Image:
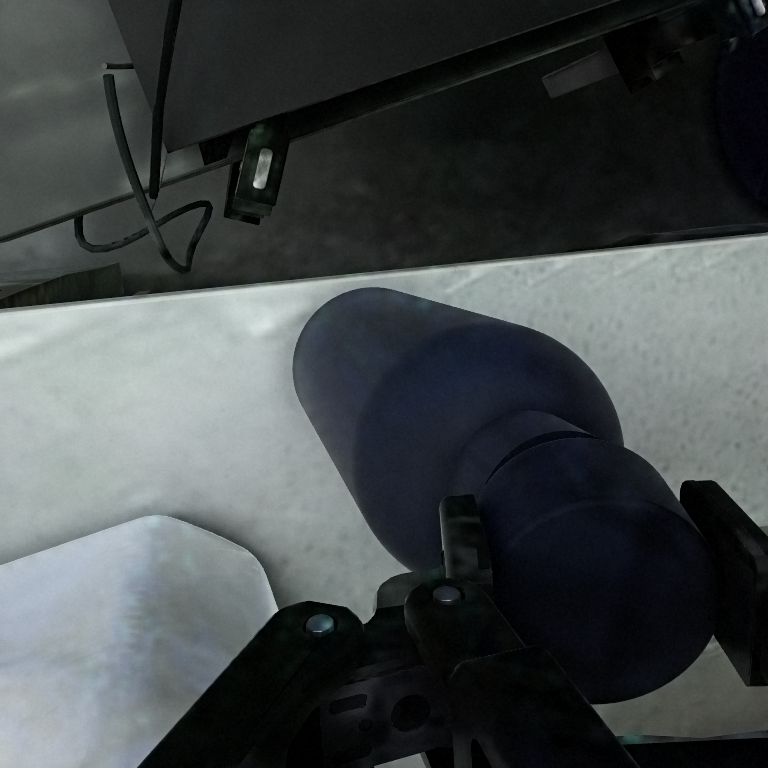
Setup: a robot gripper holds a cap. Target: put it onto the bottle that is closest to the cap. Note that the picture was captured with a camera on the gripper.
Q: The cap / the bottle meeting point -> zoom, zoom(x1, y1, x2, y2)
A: zoom(350, 290, 730, 670)
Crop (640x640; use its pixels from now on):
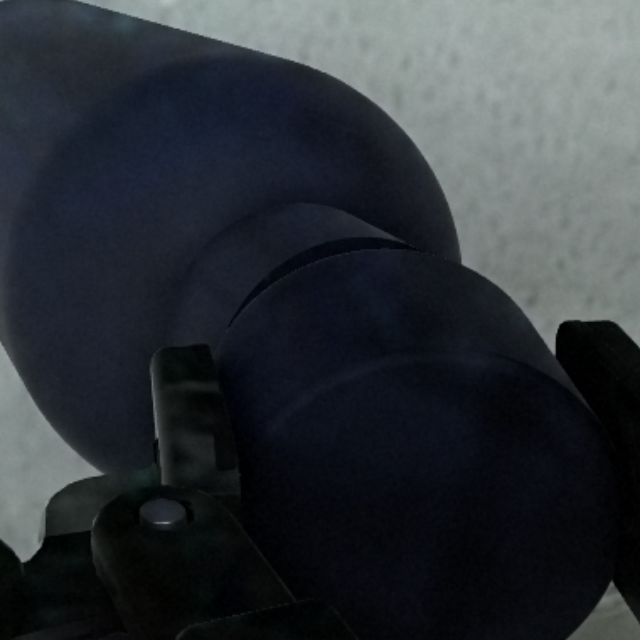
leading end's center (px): (373, 406)
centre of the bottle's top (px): (352, 378)
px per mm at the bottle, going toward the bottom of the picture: 7.7
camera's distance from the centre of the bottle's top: 18.4 cm
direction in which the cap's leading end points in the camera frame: [0.01, -0.32, 0.95]
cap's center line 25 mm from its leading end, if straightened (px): (472, 486)
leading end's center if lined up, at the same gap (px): (370, 393)
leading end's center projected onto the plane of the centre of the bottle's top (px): (354, 391)
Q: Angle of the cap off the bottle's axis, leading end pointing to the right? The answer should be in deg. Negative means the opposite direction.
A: 12
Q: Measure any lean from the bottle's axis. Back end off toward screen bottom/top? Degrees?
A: Toward screen bottom, 9°
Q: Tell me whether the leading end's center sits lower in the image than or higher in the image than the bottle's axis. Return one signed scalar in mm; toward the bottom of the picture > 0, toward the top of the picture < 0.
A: 1.7
